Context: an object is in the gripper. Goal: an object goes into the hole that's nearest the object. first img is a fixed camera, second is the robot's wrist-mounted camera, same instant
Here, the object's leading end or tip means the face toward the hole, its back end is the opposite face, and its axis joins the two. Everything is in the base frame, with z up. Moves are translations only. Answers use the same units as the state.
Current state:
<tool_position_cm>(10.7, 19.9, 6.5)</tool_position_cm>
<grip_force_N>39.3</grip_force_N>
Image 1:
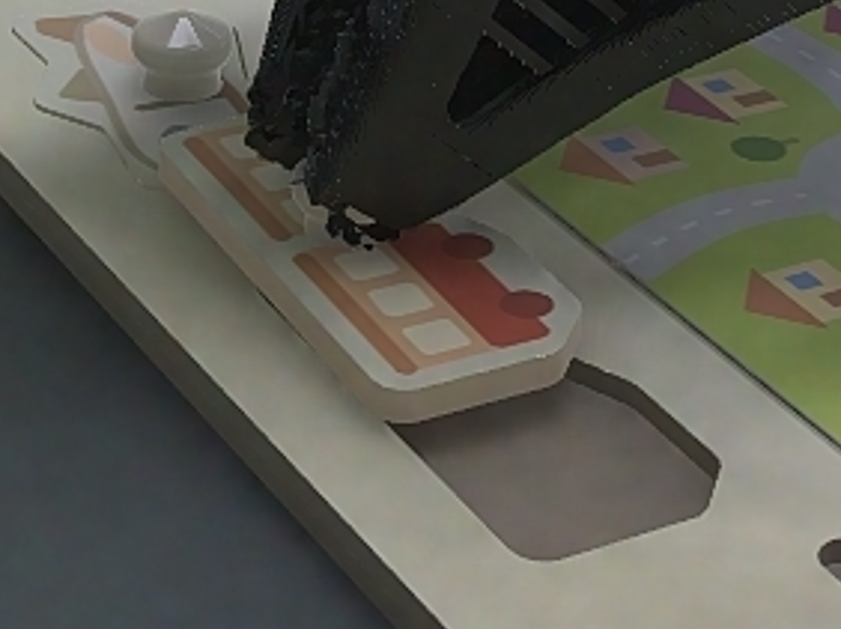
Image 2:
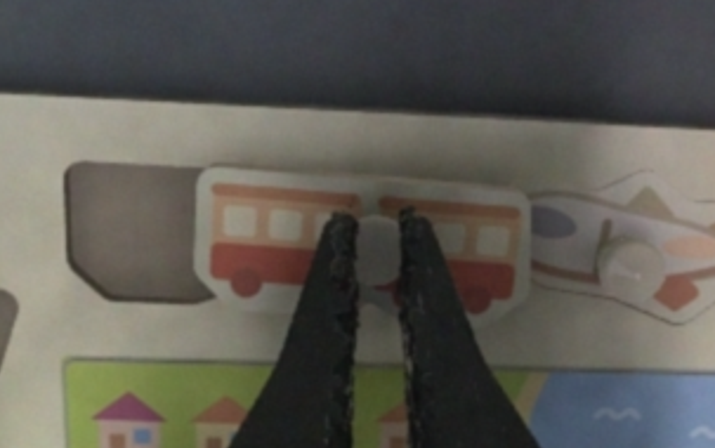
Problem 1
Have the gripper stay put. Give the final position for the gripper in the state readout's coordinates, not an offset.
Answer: (10.7, 19.9, 6.5)
